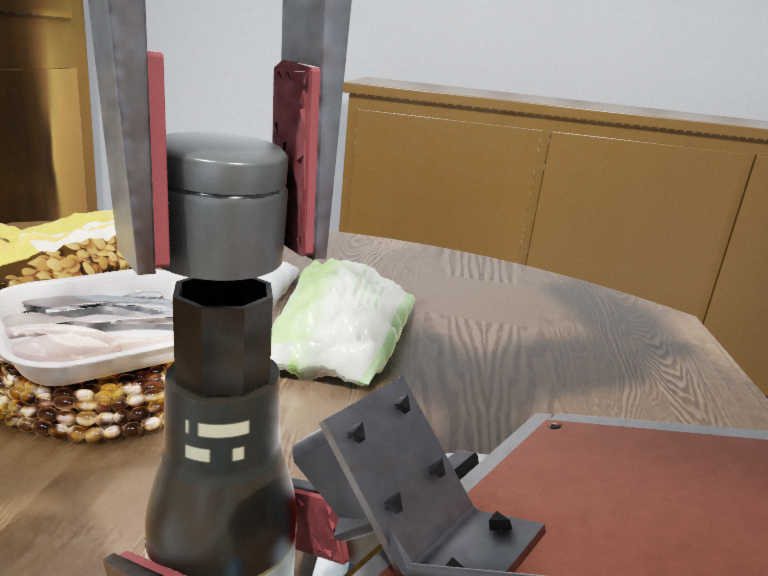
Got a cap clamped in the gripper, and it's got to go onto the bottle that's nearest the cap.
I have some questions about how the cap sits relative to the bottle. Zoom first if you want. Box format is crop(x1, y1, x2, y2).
crop(80, 140, 340, 400)
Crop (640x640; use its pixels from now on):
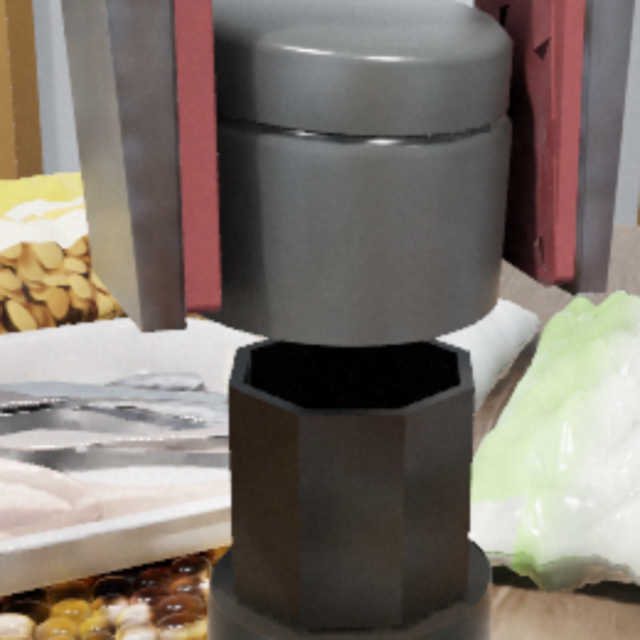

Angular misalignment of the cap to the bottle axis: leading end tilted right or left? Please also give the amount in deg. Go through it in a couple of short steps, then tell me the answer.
Leading end at (340, 283)
20 mm back along its center line: (346, 84)
If it were straight, that would be at (340, 82)
The difference has a component of 6.5 px right
At about 11.01 px/mm, that's 6.5 / 11.01 = 0.6 mm
Its top leans asin(0.6 / 20) = 2° that way, so its leading end points left
Answer: left, 2°

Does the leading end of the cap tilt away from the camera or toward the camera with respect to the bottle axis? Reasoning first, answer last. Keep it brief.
If it were straight, the cap would be seen about 71° from end-on
It's seen about 69° from end-on
Its top leans 71 - 69 = 2° toward the camera, so its leading end points away from the camera
Answer: away

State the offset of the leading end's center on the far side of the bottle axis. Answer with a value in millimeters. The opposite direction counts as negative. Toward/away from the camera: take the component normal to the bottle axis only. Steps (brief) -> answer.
Leading end at (340, 283), bottle at (354, 366)
Gap along the axis ≈ 10.0 mm
Pushed straight on, it lands at (340, 376)
Its miss has a component of 9.6 px toward the camera
Scale that way ≈ 3.71 px/mm
Offset = 9.6 / 3.71 = 2.6 mm
Answer: -2.6

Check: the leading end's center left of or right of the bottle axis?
left

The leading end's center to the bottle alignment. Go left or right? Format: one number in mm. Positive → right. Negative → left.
1.4

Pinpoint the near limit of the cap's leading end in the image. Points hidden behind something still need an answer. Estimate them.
(339, 346)

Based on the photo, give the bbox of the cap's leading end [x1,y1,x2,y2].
[172, 230, 498, 346]

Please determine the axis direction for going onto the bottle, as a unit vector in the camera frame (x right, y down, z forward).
[-0.10, 0.93, 0.36]

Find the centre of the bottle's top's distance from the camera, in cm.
16.2 cm

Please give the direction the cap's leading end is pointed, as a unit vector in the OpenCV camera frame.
[-0.14, 0.91, 0.39]
